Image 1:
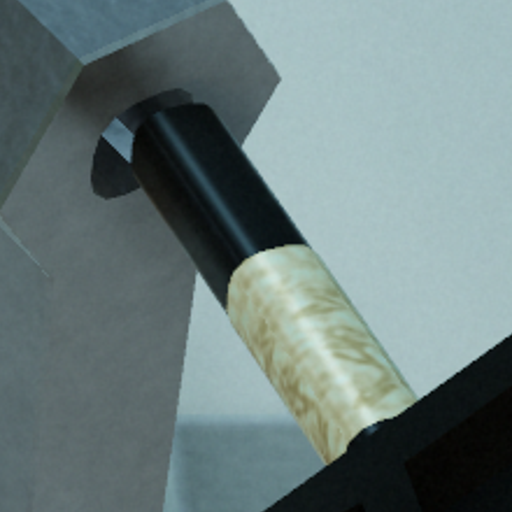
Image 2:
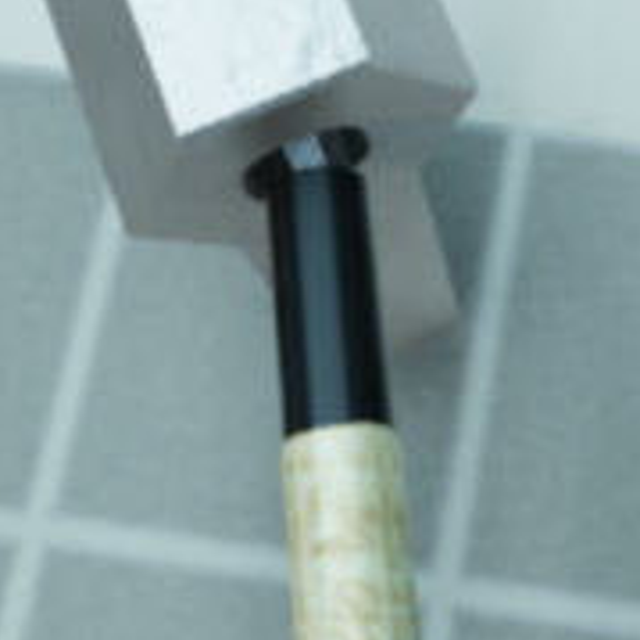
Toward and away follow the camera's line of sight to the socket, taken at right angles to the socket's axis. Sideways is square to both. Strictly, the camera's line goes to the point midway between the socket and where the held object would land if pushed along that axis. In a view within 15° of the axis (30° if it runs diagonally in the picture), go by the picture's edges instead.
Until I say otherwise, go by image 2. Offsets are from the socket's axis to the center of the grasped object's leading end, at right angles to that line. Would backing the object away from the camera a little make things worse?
No

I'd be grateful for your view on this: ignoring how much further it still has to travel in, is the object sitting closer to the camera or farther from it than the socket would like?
closer

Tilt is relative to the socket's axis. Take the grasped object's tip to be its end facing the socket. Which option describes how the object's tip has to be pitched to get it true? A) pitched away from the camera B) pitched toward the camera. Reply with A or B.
B

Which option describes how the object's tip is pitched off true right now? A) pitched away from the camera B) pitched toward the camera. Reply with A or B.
A

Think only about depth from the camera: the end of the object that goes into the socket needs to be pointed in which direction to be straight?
Toward the camera

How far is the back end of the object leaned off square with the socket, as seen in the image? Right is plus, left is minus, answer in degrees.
-14.6°
